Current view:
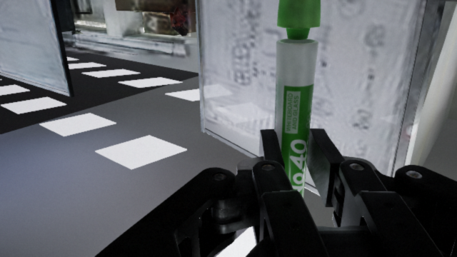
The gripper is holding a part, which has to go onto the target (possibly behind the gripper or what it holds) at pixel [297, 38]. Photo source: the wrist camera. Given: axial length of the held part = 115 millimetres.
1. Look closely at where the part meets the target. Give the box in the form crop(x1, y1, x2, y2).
crop(240, 20, 340, 120)
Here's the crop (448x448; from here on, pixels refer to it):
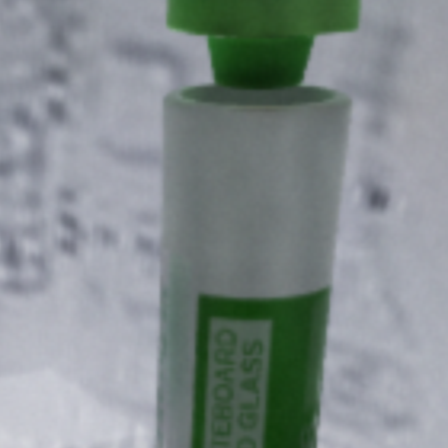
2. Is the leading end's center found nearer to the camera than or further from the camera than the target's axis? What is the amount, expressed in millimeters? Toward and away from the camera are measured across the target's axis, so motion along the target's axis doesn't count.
Hard to tell from this view: probably between 8 mm nearer and 2 mm further. A closer look or another angle would help.
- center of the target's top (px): (257, 84)
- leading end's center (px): (256, 93)
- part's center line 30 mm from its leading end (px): (238, 383)
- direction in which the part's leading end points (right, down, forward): [-0.02, -0.92, -0.39]
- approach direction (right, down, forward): [-0.02, -0.92, -0.39]
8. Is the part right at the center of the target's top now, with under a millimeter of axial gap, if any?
yes
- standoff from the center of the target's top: 0 mm
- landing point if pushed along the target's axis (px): (257, 89)
